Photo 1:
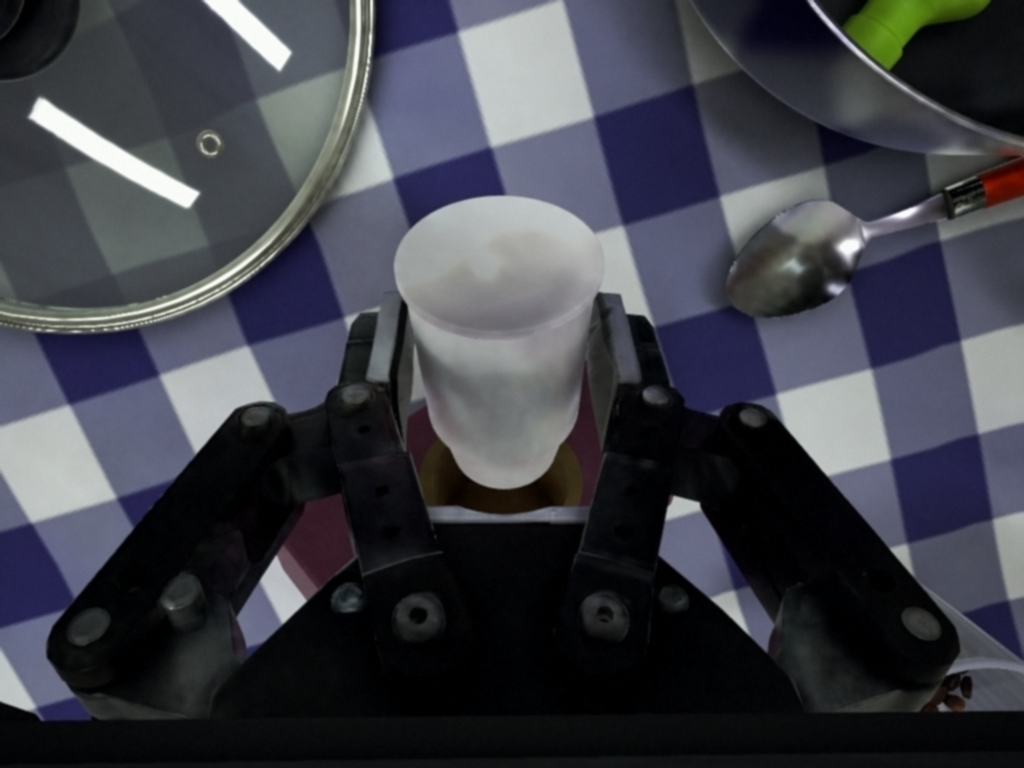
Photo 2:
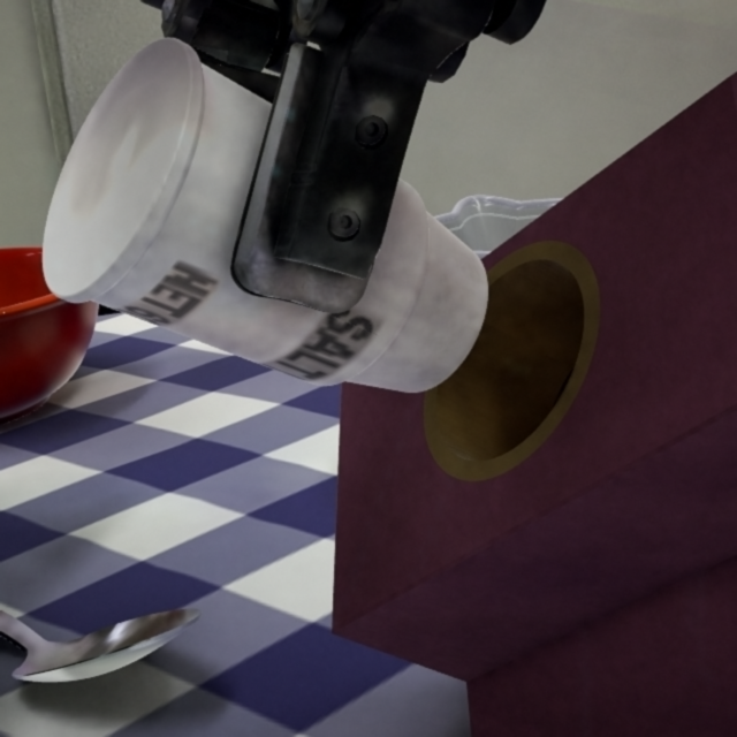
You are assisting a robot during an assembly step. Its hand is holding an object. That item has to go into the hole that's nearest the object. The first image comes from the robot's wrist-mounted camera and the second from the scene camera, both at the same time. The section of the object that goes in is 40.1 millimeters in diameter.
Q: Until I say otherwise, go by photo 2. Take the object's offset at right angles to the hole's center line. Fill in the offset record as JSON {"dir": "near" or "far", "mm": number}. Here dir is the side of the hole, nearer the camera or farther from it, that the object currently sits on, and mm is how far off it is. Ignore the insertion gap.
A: {"dir": "far", "mm": 1}

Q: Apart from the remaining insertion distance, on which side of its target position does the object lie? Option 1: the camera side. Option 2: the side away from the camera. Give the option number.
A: 2

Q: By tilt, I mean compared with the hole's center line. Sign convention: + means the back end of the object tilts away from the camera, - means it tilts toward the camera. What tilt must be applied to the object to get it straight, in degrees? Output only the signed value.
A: +2

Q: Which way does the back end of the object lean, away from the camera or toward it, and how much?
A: Toward the camera, 2 degrees.
